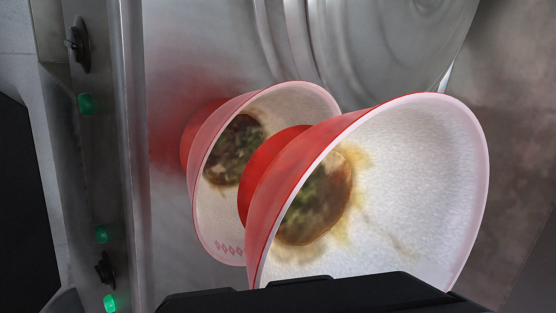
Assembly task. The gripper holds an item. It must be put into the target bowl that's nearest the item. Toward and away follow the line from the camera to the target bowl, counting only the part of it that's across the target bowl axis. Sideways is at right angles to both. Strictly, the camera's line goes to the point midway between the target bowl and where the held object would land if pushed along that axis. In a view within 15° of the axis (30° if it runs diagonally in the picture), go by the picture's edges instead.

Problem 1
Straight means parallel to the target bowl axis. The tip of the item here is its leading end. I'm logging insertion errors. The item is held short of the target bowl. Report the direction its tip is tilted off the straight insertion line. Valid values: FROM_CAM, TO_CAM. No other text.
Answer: FROM_CAM
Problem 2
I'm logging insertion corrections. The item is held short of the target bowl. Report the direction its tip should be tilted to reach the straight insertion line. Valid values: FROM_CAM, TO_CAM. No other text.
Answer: TO_CAM
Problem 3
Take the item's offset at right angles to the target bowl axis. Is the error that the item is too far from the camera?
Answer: No
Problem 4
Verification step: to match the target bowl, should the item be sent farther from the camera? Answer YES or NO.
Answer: YES
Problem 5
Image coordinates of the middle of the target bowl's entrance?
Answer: (282, 179)
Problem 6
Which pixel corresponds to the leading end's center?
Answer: (296, 187)
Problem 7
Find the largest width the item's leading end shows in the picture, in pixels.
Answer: 130 px
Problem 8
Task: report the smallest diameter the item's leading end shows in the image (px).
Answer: 98 px
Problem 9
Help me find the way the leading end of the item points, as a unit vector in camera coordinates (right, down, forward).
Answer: [-0.51, -0.29, 0.81]
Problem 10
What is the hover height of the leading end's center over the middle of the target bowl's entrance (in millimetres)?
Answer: 30 mm
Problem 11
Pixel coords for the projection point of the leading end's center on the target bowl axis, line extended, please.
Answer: (306, 193)
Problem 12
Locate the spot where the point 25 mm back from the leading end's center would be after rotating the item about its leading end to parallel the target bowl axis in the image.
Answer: (319, 201)
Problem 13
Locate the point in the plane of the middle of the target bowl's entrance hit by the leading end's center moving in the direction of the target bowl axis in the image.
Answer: (272, 173)
